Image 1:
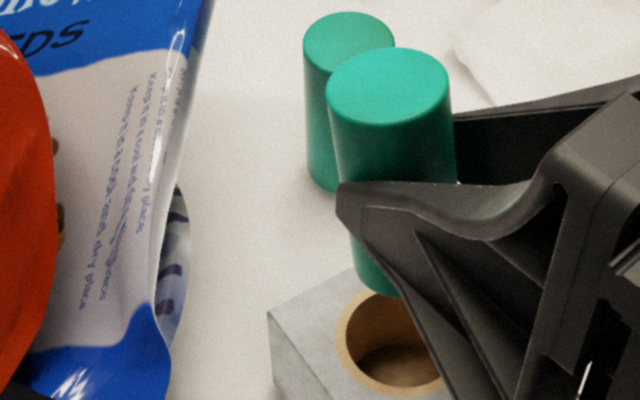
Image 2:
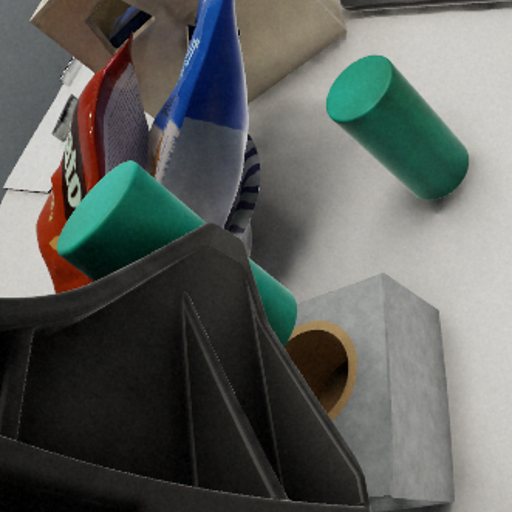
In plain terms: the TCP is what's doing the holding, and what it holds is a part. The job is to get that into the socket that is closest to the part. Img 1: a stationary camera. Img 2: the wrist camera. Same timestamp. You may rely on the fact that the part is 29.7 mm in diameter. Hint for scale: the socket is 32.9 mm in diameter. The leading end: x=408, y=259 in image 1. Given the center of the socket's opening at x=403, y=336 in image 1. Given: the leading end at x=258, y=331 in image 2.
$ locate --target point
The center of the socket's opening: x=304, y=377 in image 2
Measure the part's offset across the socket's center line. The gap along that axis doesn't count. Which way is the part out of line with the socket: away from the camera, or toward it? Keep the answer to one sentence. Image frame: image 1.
It is out of line away from the camera.

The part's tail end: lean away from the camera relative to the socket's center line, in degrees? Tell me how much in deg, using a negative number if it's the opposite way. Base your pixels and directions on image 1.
7

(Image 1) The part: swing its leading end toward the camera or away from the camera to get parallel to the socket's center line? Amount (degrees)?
7° away

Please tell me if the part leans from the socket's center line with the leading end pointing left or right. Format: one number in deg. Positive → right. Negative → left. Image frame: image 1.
8

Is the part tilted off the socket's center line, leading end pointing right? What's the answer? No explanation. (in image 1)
yes
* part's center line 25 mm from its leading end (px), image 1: x=399, y=191
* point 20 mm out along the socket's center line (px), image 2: x=262, y=360
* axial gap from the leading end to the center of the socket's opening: 27 mm
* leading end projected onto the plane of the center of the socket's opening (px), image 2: x=316, y=358
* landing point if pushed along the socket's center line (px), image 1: x=404, y=315
